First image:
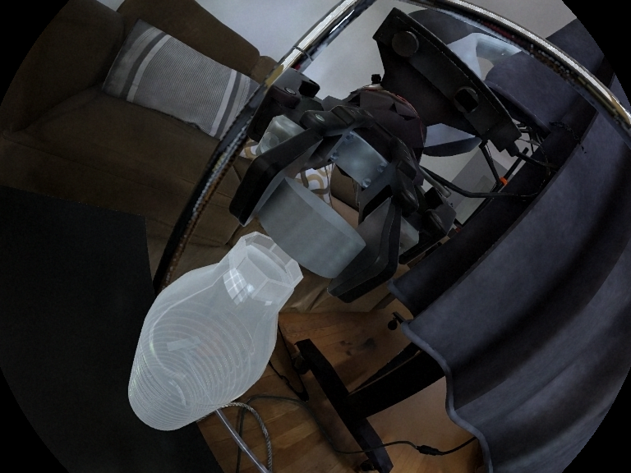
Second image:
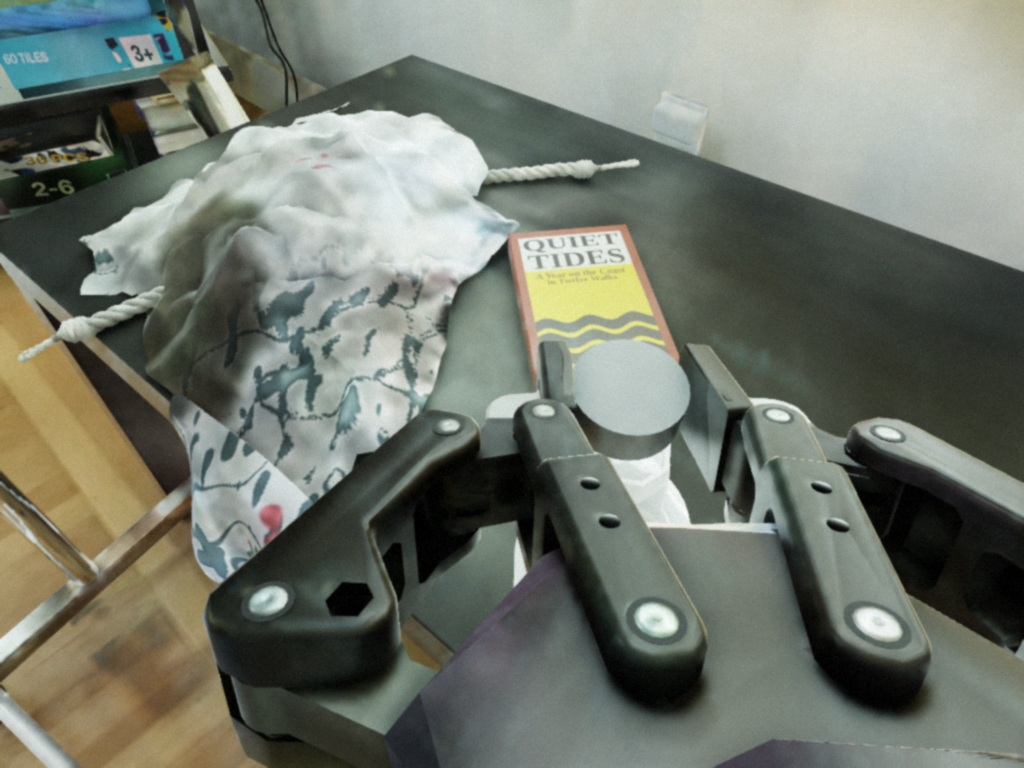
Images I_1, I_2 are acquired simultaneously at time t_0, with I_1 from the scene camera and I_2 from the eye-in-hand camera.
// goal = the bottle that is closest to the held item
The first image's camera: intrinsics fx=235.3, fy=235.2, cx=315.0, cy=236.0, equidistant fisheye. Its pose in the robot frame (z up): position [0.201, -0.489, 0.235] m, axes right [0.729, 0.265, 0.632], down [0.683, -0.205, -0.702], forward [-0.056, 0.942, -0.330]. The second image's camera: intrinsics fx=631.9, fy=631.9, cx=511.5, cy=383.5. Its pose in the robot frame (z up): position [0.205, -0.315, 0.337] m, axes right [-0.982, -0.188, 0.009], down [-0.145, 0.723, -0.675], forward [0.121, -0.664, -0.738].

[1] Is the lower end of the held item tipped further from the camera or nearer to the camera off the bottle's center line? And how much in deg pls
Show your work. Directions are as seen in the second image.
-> Lower end at (622, 411)
10 mm back along its center line: (628, 389)
If it were straight, that would be at (628, 386)
The difference has a component of 2.9 px nearer to the camera
At about 2.89 px/mm, that's 2.9 / 2.89 = 1.0 mm
Its rear end leans asin(1.0 / 10) = 6° that way, so its lower end points further from the camera
Final answer: 6° further
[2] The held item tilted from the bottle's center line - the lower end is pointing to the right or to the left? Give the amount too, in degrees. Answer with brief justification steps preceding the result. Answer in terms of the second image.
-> Lower end at (622, 411)
10 mm back along its center line: (628, 389)
If it were straight, that would be at (628, 386)
The difference has a component of 1.5 px to the right
At about 4.04 px/mm, that's 1.5 / 4.04 = 0.4 mm
Its rear end leans asin(0.4 / 10) = 2° that way, so its lower end points to the left
Final answer: 2° left
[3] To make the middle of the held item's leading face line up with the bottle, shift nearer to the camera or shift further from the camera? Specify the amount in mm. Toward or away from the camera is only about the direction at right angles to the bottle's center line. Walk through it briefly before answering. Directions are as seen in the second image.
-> The second image: lower end at (622, 411), bottle at (627, 448)
The first image: lower end at (299, 241), bottle at (273, 258)
Let g be the gap along the axis, d the offset away from the second image's camera, and s the offset to the right in the second image
s ≈ -3.5 mm
In the second image it looks 9.1 mm out along the axis: 0.62 g + 0.79 d + 0.01 s = 9.1
In the first image it looks 8.7 mm out along the axis: 0.87 g - 0.48 d + 0.12 s = 8.7
Solving: g = 11.8 mm, d = 2.3 mm
Final answer: 2.3 mm nearer
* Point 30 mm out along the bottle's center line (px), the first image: (334, 186)
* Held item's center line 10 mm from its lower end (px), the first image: (322, 215)
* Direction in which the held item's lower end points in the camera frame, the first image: [-0.64, 0.74, 0.23]
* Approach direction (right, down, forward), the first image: [-0.63, 0.70, 0.33]
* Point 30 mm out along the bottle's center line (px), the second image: (645, 373)
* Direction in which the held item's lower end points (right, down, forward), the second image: [-0.01, 0.59, 0.81]
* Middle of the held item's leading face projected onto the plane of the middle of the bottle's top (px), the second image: (616, 439)
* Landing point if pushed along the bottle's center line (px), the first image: (276, 267)
